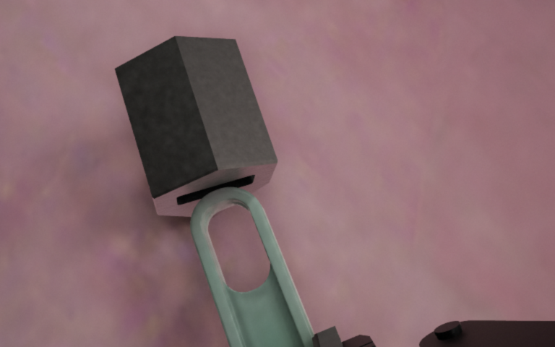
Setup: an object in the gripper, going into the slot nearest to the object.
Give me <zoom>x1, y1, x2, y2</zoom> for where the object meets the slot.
<zoom>90, 117, 320, 347</zoom>
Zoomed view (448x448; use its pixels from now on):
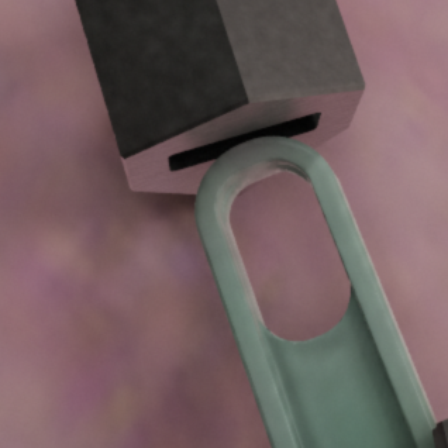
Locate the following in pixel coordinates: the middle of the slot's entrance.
(244, 142)
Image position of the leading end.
(248, 147)
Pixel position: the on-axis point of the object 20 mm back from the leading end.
(295, 275)
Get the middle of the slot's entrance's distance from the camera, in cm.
17.4 cm
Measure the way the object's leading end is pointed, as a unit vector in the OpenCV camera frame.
[-0.36, -0.89, 0.28]
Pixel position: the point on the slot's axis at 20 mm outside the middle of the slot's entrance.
(287, 273)
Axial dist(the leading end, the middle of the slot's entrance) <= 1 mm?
Yes
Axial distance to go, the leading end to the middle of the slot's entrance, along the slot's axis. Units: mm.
1 mm
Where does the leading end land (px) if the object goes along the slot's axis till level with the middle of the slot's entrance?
(246, 143)
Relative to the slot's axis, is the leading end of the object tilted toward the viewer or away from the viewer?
Away
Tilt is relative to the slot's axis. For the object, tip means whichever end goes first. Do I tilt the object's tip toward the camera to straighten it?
Yes.
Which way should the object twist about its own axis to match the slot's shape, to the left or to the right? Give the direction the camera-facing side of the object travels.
Right
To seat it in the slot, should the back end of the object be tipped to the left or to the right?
left
